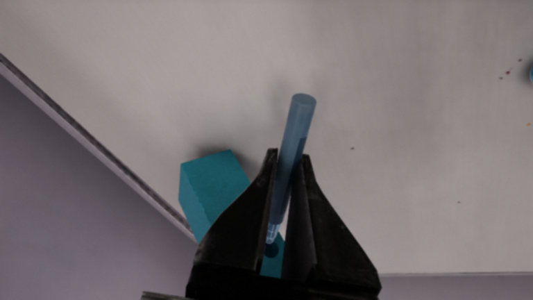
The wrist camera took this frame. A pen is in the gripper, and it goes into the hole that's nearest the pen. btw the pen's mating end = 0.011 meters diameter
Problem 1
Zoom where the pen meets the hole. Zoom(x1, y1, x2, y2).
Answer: zoom(220, 190, 320, 290)
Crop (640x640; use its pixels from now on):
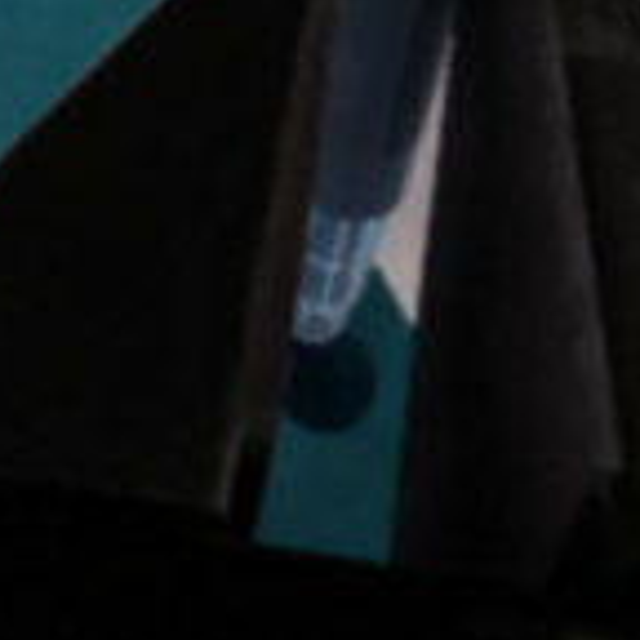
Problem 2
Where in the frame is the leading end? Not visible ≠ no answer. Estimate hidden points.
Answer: (302, 357)
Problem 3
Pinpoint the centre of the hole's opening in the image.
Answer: (322, 376)
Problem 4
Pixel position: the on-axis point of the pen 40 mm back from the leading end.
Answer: (373, 76)
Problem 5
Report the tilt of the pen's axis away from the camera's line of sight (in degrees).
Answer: 38°
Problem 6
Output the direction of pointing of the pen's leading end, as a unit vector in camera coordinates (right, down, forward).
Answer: [-0.16, 0.80, 0.58]
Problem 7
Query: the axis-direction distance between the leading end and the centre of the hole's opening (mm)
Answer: 2.2 mm
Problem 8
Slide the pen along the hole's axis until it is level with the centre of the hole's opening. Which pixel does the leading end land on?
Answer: (297, 365)
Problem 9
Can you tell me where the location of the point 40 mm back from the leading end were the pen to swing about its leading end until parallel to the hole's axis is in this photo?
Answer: (415, 181)
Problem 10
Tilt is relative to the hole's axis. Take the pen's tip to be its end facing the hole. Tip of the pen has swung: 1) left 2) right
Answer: 2
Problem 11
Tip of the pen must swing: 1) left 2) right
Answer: 1
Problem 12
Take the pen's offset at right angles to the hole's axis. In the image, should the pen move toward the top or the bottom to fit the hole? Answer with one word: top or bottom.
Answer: bottom
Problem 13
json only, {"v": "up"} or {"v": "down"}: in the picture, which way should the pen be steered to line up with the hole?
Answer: {"v": "down"}
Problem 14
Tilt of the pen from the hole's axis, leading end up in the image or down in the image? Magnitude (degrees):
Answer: down, 15°
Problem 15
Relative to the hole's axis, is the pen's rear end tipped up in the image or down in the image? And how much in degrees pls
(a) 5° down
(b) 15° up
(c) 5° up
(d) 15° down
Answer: b
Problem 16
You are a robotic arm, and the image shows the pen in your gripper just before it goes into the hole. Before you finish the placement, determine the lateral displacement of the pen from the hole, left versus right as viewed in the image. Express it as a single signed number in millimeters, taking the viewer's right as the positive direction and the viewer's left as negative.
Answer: -2.6 mm
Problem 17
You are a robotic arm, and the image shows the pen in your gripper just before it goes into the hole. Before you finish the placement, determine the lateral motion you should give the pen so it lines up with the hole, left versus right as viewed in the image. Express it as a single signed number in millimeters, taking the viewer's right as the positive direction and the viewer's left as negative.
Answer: +2.6 mm
